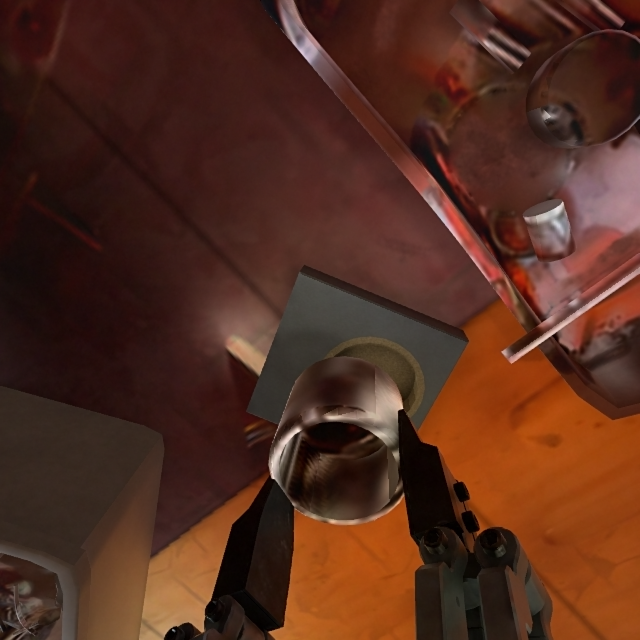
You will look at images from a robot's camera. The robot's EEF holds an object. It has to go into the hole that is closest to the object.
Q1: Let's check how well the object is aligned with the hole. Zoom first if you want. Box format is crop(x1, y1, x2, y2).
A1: crop(220, 210, 530, 520)
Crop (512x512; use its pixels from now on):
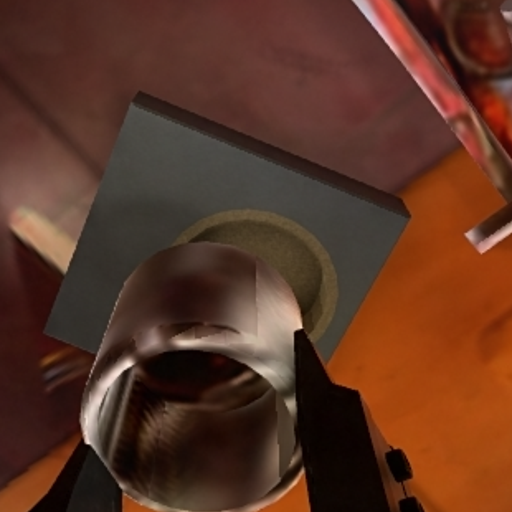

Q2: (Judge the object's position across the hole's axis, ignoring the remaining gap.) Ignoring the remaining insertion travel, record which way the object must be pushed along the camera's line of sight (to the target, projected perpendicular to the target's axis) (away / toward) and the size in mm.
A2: Away, 12 mm

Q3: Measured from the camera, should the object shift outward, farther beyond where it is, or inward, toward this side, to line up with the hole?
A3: Outward

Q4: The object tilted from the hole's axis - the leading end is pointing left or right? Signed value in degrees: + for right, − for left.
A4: +1

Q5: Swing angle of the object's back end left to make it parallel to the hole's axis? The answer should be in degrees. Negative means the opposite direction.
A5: -1

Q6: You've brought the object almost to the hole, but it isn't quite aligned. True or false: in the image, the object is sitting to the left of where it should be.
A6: True

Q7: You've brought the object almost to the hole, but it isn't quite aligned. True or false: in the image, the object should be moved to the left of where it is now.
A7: False

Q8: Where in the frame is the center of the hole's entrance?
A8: (246, 292)

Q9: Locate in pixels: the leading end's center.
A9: (207, 326)

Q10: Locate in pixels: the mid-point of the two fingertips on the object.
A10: (204, 373)

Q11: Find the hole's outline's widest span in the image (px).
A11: 159

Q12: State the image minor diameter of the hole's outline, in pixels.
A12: 139

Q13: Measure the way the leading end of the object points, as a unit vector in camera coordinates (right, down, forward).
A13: [0.12, -0.33, 0.93]

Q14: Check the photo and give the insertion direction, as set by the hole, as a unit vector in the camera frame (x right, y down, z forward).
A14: [0.11, -0.33, 0.94]

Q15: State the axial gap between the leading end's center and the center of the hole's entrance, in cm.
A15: 4.4

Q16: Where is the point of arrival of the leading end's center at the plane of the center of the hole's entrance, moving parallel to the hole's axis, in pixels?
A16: (214, 258)
